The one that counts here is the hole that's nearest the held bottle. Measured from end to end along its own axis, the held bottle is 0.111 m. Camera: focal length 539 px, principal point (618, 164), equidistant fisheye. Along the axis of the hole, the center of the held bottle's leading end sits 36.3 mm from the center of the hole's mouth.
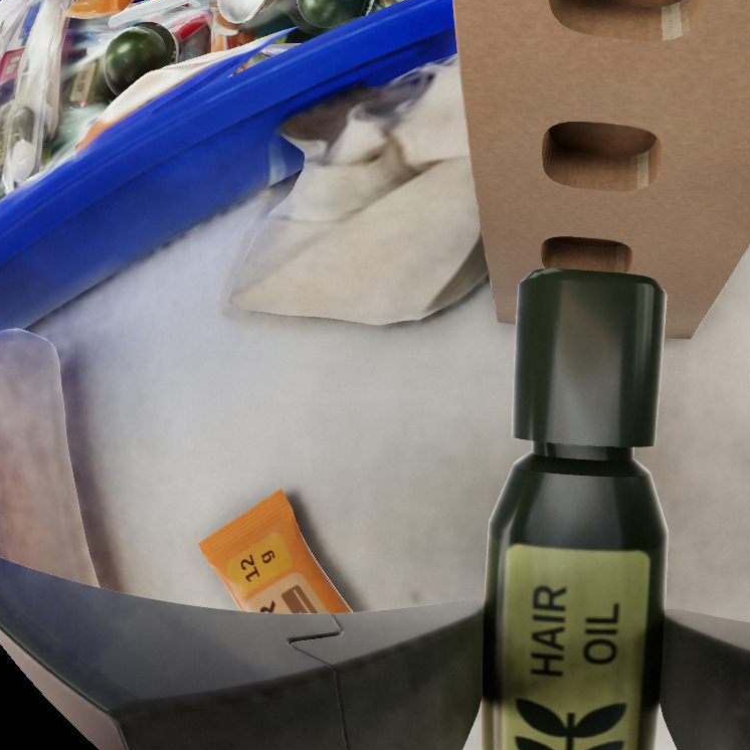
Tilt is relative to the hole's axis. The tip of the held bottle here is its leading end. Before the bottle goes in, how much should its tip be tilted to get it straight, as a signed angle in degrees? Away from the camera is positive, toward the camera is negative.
+14°

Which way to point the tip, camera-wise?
Away from the camera.

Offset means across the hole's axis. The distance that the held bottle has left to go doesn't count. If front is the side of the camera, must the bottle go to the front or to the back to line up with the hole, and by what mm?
To the back, 12.0 mm.

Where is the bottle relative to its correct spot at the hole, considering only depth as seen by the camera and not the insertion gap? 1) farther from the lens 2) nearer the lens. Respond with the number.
2

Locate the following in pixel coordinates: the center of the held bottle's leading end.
(592, 283)

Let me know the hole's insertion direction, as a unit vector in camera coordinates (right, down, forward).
[0.04, -0.77, 0.64]

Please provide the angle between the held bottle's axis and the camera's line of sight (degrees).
77°

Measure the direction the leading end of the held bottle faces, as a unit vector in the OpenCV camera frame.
[0.05, -0.90, 0.43]

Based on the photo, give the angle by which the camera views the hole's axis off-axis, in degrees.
50°

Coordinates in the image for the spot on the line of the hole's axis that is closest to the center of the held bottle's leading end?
(589, 314)

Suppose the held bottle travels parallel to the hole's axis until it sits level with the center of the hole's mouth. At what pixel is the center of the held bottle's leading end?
(604, 120)

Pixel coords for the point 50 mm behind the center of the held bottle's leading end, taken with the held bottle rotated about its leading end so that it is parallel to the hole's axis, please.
(571, 612)
